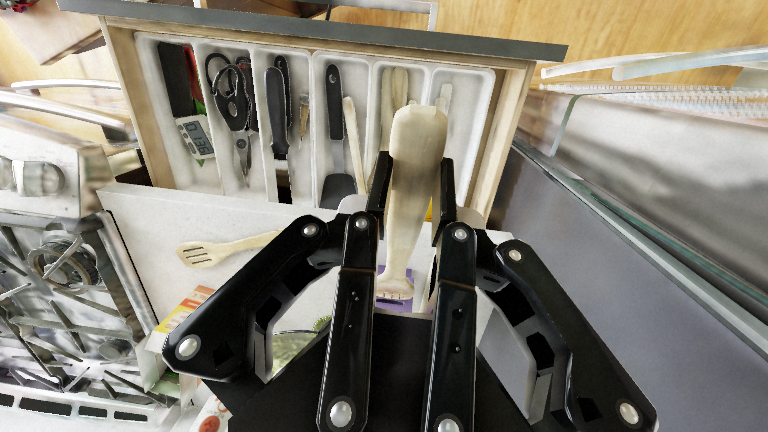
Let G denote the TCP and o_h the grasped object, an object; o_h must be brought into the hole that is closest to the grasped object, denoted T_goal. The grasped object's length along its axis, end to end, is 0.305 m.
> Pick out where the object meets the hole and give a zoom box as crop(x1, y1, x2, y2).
crop(330, 240, 430, 340)
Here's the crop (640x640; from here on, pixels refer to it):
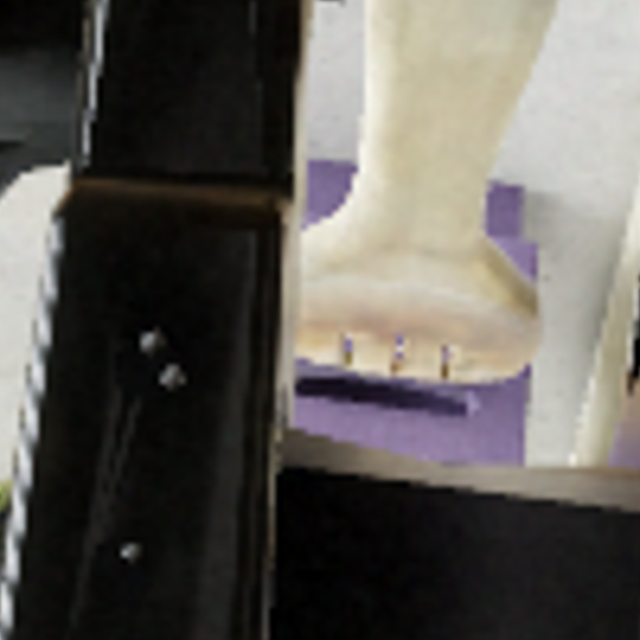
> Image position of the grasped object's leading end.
(395, 369)
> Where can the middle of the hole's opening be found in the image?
(364, 385)
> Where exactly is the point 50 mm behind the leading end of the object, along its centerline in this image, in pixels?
(406, 306)
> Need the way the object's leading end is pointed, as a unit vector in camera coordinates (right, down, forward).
[-0.02, 0.49, 0.87]
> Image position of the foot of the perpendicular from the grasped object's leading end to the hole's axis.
(366, 376)
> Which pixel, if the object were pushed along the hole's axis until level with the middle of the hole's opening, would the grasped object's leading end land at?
(394, 378)
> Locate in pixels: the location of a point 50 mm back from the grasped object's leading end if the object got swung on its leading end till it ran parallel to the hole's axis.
(409, 304)
